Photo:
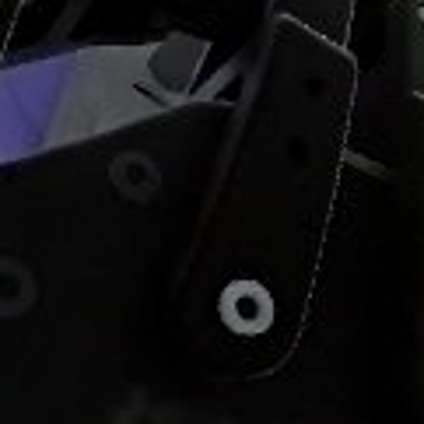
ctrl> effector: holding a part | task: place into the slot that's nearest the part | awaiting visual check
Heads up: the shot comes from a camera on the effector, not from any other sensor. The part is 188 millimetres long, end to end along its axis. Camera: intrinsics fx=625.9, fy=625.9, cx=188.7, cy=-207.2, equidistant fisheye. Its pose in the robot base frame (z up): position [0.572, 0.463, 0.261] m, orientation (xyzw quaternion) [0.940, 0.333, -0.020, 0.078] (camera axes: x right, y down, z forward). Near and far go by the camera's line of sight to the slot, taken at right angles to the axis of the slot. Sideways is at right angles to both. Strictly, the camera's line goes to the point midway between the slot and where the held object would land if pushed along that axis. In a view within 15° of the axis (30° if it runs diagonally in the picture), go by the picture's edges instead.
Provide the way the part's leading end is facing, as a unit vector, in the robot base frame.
[0.10, -0.93, -0.36]

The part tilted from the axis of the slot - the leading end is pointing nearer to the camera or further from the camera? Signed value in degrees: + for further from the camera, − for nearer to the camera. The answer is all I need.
22

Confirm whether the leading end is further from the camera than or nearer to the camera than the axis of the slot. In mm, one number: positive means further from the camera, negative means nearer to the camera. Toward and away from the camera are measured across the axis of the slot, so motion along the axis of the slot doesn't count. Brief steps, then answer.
Leading end at (167, 87), slot at (163, 103)
Gap along the axis ≈ 3.4 mm
Pushed straight in, it lands at (160, 93)
Its miss has a component of 5.6 px further from the camera
Scale that way ≈ 1.69 px/mm
Offset = 5.6 / 1.69 = 3.3 mm
=> 3.3

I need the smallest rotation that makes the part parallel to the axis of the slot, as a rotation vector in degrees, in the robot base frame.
[-21, 0, -6]

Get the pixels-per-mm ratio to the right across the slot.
3.3

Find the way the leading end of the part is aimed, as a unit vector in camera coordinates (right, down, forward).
[-0.46, 0.73, 0.50]

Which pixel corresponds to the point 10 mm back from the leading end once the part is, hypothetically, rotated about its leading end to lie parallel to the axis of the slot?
(187, 67)

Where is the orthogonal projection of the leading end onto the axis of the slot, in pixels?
(169, 97)
